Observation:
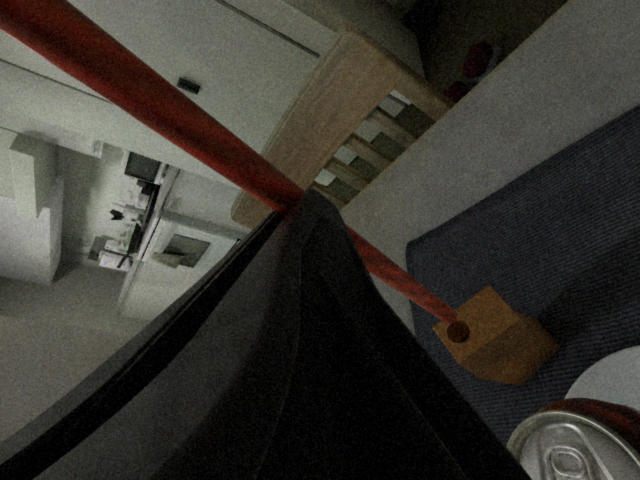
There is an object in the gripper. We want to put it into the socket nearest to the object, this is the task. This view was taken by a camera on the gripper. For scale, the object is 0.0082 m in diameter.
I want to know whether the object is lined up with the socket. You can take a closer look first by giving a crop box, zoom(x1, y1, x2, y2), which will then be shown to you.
zoom(410, 260, 510, 360)
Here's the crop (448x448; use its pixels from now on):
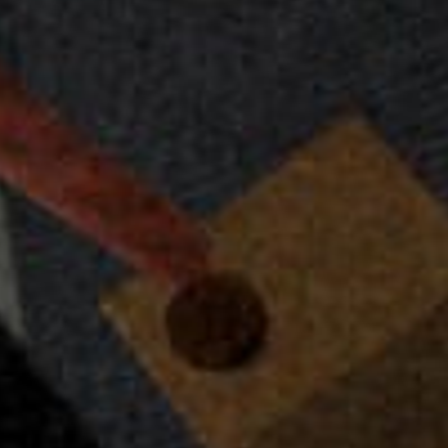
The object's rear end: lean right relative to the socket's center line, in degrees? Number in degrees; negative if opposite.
1
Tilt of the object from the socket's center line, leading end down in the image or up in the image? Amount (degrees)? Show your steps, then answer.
Leading end at [176, 251]
50 mm back along its center line: [43, 155]
If it were straight, that would be at [26, 108]
The difference has a component of 48.1 px down in the image
At about 9.28 px/mm, that's 48.1 / 9.28 = 5.2 mm
Its rear end leans asin(5.2 / 50) = 6° that way, so its leading end points up in the image
Answer: Up, 6°
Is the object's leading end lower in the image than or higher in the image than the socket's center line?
Lower
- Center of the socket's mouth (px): [215, 322]
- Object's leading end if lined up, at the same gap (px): [129, 244]
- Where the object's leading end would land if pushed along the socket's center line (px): [258, 330]
